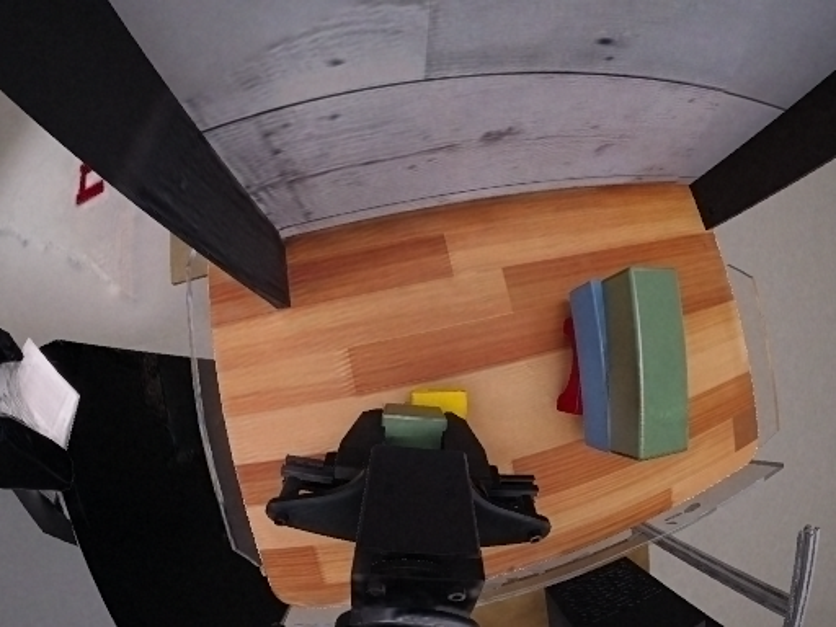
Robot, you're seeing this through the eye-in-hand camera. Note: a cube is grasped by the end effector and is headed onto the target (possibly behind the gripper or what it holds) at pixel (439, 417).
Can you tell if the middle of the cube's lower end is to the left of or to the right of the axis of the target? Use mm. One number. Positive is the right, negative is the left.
-15.4
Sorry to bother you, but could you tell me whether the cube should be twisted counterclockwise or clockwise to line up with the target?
Counterclockwise
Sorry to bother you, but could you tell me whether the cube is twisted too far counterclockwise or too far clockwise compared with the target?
Clockwise
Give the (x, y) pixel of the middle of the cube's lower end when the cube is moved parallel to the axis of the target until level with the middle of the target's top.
(410, 430)
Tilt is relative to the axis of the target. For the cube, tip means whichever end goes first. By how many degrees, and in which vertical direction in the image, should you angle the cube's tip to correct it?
6° down
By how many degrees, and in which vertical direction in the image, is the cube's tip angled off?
6° up
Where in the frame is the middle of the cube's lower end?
(411, 432)
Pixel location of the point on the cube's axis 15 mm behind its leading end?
(411, 440)
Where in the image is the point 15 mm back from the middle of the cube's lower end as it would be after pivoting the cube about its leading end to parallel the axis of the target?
(411, 436)
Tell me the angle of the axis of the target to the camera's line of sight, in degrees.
8
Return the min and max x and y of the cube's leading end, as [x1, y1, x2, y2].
[381, 402, 441, 461]
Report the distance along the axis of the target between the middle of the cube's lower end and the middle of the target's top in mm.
Can't tell exactly when looking along the axis: roughly 4 to 26 mm. A side view would settle it.
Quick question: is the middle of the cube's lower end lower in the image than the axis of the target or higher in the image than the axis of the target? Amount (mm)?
6.7 mm lower
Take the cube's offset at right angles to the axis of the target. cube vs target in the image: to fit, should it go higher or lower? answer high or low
high
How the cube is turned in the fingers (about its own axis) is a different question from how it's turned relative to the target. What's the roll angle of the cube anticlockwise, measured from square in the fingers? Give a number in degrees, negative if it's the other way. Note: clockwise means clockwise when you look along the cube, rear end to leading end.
1
